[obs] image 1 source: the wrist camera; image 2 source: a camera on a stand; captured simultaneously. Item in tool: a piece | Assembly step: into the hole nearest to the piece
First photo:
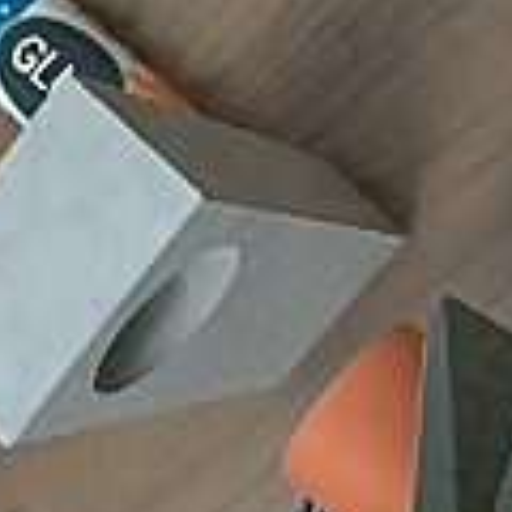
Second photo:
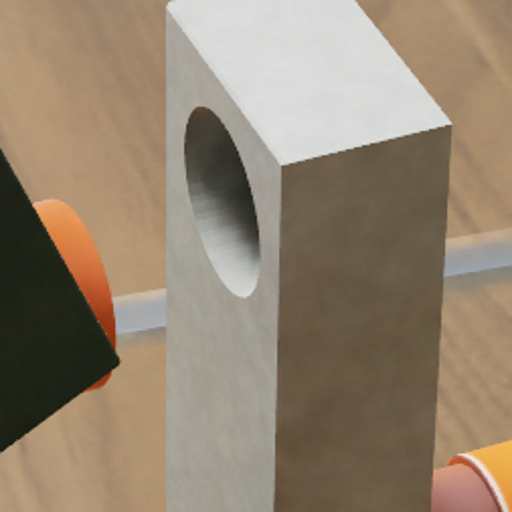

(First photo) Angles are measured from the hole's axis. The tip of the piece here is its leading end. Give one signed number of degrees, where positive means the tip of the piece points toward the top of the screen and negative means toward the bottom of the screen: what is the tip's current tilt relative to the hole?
-3
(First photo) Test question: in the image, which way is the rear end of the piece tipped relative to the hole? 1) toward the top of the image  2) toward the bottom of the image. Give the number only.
1
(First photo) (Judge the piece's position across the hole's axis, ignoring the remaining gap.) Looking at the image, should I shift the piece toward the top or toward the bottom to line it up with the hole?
Shift it toward the bottom of the image.
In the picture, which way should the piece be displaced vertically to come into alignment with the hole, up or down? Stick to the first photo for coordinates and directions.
Down
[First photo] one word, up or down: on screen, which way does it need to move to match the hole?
down
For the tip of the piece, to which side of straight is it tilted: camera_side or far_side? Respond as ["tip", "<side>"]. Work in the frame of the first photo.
["tip", "far_side"]
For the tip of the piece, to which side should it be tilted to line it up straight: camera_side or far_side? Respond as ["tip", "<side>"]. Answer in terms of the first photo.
["tip", "camera_side"]
